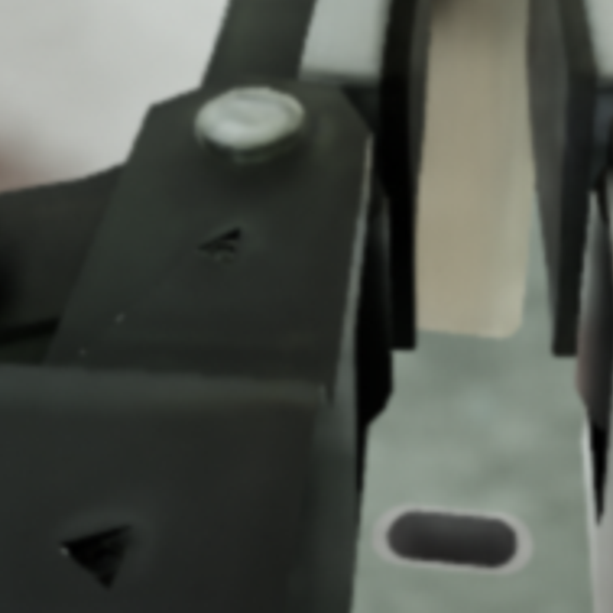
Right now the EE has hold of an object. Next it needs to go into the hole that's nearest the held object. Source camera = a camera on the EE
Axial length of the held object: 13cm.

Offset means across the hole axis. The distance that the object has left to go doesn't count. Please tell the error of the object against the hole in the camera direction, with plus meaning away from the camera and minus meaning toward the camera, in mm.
+13.5 mm

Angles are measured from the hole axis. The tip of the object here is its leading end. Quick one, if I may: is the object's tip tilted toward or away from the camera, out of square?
Away
